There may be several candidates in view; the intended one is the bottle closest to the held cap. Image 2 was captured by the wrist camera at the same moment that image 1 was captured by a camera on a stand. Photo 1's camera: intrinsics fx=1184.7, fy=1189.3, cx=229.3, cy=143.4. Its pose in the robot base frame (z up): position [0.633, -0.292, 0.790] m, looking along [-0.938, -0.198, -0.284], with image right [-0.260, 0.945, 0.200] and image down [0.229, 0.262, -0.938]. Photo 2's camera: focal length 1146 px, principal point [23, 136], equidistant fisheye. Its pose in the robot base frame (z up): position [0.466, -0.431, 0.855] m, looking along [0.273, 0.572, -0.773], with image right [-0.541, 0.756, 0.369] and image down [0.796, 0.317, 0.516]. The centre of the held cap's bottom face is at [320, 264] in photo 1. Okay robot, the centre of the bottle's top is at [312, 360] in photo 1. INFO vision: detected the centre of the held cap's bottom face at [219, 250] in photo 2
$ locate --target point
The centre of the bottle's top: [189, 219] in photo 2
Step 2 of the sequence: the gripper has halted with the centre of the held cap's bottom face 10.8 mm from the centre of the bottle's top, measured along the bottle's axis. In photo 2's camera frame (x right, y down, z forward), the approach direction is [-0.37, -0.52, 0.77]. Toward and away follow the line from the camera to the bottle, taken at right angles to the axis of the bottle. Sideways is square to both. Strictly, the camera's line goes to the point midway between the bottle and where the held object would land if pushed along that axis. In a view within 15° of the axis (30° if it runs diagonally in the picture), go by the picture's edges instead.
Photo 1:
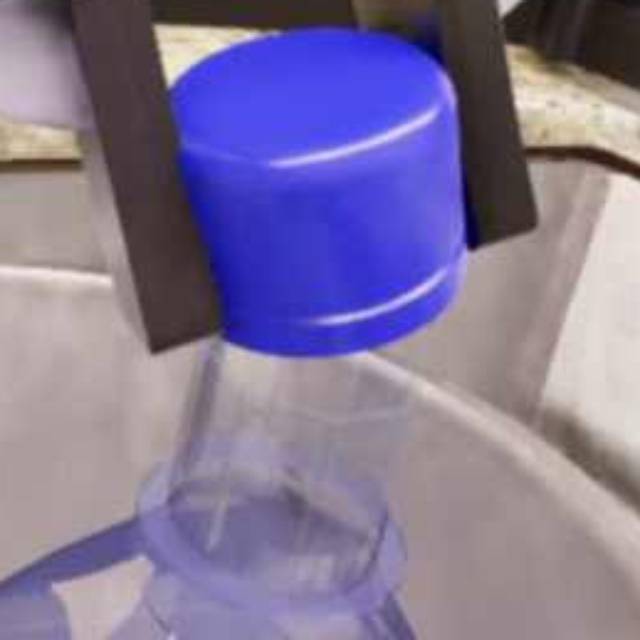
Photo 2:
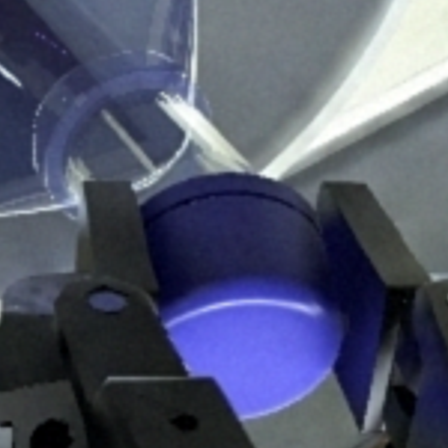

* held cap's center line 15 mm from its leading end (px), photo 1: [307, 146]
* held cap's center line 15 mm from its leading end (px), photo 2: [231, 323]
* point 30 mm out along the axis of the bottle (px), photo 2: [287, 337]
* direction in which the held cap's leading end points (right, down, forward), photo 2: [0.01, -0.63, 0.78]
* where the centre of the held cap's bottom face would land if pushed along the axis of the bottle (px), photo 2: [186, 211]
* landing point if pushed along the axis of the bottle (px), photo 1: [299, 351]

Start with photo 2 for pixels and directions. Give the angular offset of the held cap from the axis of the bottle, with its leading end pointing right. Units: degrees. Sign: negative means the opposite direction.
21

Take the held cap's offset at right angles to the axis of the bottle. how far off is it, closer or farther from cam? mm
closer, 2.0 mm

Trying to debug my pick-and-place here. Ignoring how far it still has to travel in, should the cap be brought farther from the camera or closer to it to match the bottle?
Farther
